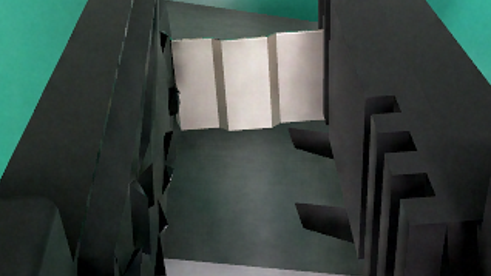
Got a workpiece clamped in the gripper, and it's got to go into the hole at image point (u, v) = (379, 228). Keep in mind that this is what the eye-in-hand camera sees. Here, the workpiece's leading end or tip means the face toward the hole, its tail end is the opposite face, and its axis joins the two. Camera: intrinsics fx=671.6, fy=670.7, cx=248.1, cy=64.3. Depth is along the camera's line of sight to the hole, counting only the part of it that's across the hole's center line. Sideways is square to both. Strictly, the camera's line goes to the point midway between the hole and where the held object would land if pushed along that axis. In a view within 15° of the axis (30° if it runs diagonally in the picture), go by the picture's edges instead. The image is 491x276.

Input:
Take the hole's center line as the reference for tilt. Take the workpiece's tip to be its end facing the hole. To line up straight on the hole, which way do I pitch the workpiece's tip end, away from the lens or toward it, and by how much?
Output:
Away from the lens, 10.1°

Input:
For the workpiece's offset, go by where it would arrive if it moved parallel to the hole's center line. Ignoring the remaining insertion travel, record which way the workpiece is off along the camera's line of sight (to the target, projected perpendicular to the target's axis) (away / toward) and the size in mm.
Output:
Away, 1 mm

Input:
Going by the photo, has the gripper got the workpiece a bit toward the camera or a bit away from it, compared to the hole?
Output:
A bit away from the camera, 1 mm.

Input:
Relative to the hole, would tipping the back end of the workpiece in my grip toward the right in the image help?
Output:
Yes

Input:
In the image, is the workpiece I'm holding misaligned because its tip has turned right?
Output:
Yes

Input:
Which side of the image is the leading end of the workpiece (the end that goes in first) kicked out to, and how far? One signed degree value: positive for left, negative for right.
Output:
-19.0°

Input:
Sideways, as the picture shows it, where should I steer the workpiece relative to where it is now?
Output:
Further right
